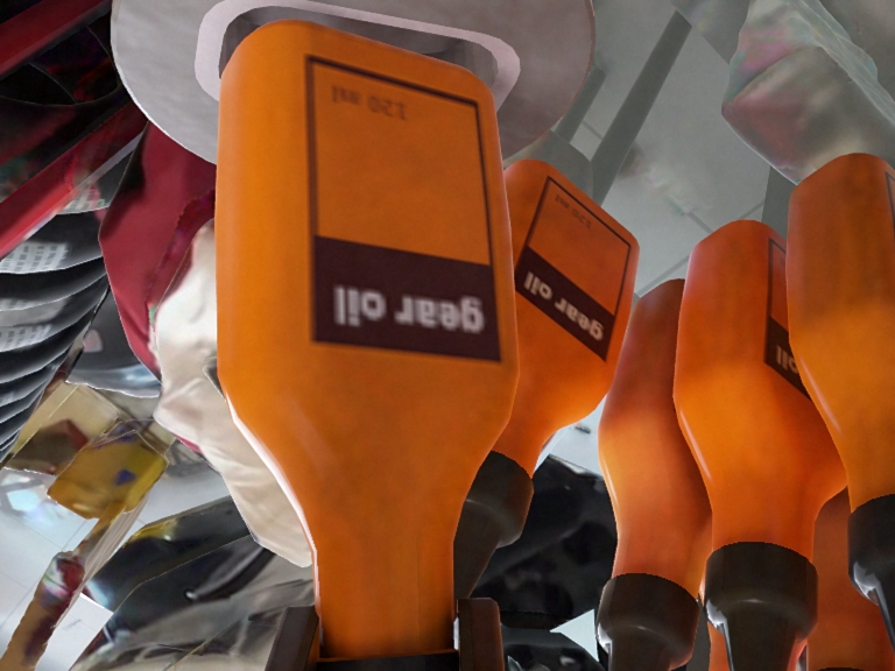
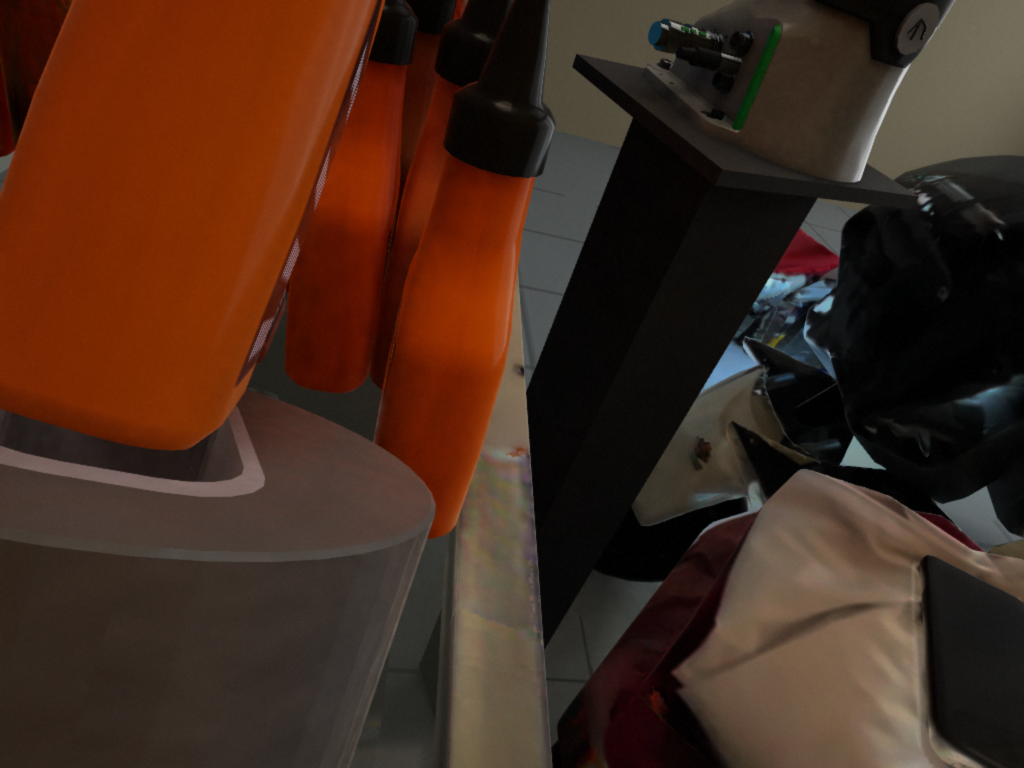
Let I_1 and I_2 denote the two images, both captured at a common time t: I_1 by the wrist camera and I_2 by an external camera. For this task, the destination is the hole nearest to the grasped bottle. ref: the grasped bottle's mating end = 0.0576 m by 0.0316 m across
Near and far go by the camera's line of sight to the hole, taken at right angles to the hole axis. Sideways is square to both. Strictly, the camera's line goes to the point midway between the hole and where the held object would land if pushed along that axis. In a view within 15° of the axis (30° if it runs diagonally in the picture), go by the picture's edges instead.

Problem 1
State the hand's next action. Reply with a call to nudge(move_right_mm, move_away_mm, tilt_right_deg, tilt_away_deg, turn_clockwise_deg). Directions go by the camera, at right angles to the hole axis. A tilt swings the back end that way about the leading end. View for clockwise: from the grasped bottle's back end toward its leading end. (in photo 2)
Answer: nudge(0.7, 0.1, -3, -1, -11)

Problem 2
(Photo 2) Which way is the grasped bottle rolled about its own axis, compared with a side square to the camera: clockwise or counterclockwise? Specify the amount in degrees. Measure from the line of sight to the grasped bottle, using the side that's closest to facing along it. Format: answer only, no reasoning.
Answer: clockwise, 10°
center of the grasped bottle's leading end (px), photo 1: (360, 79)
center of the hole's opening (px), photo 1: (360, 74)
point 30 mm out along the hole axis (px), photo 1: (364, 196)
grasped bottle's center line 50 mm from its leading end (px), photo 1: (370, 298)
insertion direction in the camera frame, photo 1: [-0.07, -0.93, 0.37]
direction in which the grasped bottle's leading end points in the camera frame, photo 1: [-0.07, -0.94, 0.32]
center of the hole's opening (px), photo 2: (123, 409)
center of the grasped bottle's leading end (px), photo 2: (122, 397)
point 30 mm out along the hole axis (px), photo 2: (182, 222)
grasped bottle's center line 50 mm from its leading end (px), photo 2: (237, 89)
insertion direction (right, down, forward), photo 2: [-0.32, 0.94, 0.05]
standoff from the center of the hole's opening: 1.8 mm
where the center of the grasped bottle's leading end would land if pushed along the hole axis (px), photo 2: (118, 408)
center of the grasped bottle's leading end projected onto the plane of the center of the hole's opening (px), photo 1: (360, 72)
